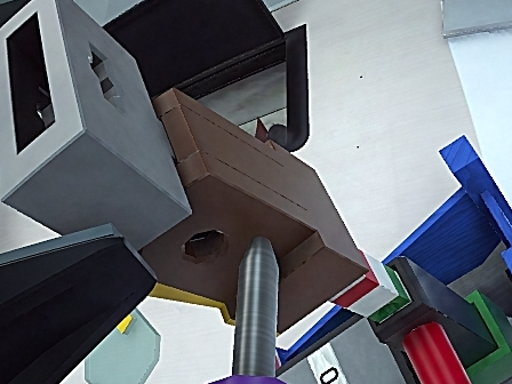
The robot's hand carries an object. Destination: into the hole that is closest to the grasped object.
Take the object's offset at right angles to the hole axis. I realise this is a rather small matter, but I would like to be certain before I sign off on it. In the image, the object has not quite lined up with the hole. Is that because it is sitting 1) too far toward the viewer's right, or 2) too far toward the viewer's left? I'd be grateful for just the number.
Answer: 1
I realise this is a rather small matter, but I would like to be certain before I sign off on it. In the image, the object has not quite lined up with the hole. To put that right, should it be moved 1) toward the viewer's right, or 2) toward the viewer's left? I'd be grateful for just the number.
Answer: 2
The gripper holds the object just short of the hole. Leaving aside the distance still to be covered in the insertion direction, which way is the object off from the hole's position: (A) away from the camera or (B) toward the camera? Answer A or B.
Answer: A
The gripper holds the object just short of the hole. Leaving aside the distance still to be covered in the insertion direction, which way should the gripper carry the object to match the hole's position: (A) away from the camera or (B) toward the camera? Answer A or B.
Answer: B
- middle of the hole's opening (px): (205, 246)
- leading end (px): (260, 241)
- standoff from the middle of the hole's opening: 2.2 mm
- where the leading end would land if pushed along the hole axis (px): (256, 232)
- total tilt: 22°
